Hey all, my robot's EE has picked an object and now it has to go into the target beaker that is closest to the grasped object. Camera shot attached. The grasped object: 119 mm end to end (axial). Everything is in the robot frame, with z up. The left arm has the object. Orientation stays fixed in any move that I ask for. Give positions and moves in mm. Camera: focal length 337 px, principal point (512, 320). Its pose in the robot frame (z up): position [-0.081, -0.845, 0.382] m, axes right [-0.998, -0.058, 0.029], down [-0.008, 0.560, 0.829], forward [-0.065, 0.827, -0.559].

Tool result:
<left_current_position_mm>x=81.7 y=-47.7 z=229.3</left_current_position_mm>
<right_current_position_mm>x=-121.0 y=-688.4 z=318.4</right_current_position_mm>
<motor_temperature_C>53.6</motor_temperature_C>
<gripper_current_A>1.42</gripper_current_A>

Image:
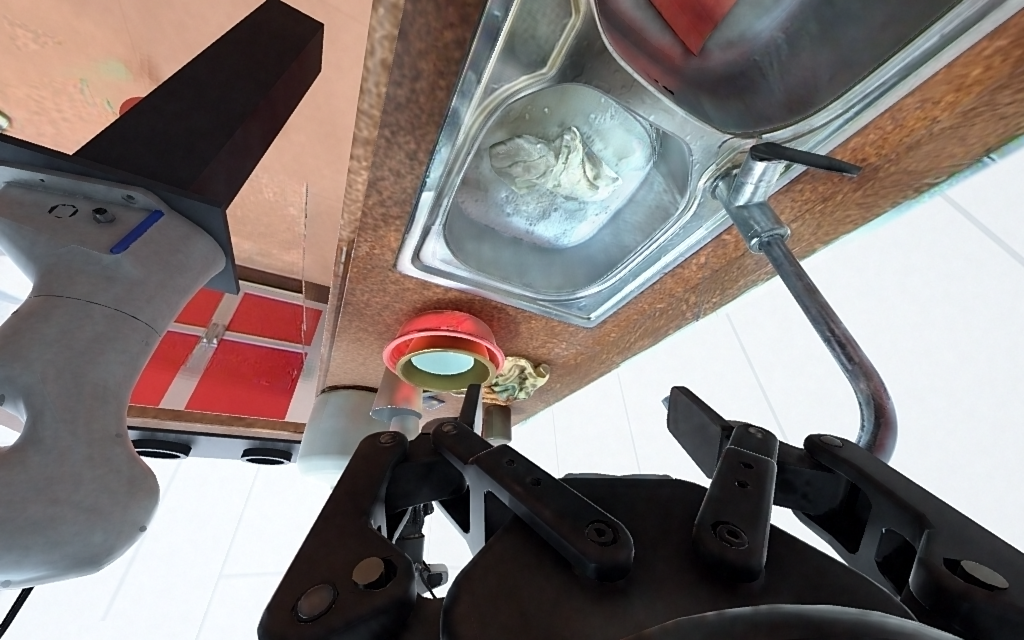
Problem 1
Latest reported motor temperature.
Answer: 53.6 C
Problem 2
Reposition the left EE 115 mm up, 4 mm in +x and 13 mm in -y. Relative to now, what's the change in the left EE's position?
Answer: x=4.0 y=-13.0 z=115.0
